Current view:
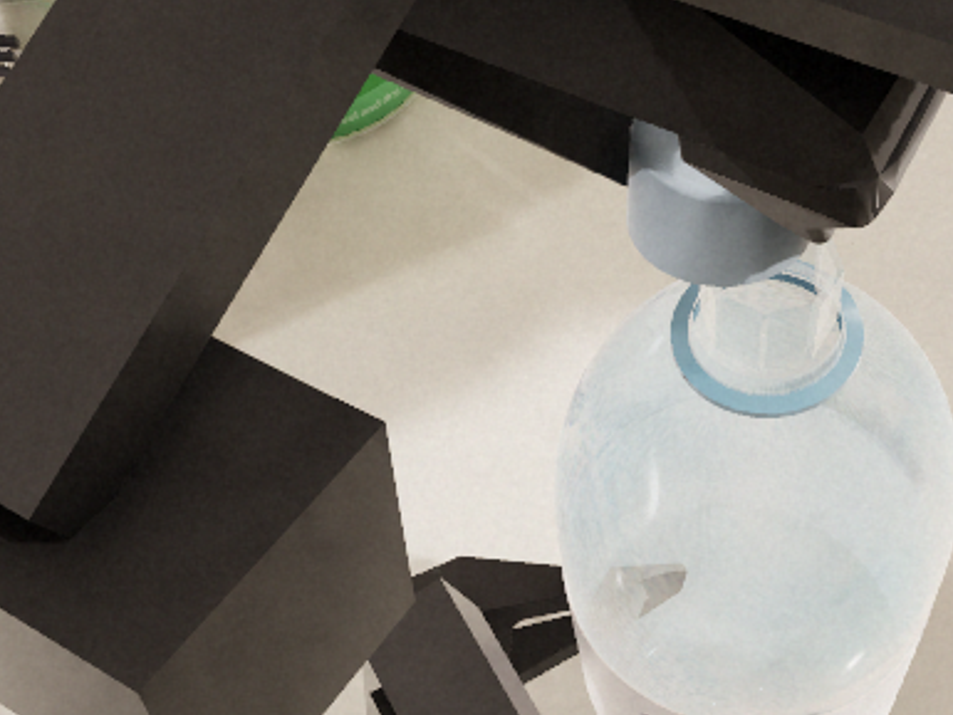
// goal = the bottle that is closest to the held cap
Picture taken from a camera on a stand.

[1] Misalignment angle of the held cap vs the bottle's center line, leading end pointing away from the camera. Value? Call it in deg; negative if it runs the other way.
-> -6
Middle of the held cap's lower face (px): [719, 217]
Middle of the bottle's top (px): [772, 263]
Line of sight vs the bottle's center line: 38 degrees
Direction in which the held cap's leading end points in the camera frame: [0.03, 0.55, 0.83]
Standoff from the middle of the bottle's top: 11.1 mm
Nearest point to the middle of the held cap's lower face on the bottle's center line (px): [775, 217]
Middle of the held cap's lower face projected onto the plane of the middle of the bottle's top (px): [718, 262]
